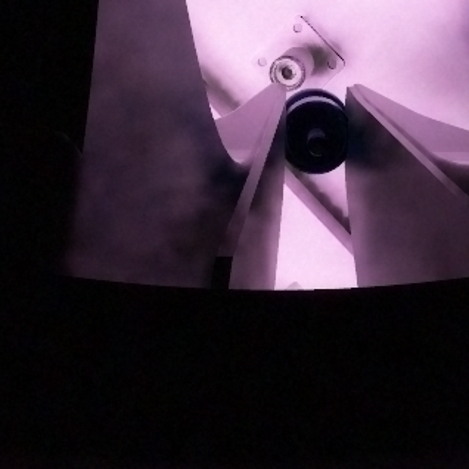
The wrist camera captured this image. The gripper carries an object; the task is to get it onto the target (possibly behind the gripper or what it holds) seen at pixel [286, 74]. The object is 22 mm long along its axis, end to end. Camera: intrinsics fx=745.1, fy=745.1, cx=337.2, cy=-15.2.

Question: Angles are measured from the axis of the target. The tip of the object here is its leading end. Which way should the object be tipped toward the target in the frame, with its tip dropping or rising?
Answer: rising
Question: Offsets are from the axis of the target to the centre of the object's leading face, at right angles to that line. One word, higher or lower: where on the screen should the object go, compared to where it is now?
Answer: higher
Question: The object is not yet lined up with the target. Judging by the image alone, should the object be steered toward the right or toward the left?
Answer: Toward the left
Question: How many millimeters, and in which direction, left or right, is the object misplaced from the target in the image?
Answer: 9.8 mm, right
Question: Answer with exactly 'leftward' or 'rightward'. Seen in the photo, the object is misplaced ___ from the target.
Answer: rightward
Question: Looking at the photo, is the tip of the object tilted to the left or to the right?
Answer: To the left.
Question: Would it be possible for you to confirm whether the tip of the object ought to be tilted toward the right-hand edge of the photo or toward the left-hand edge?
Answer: It ought to be tilted toward the right-hand edge.
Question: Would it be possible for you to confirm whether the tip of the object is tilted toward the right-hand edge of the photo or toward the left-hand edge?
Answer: It is tilted toward the left-hand edge.
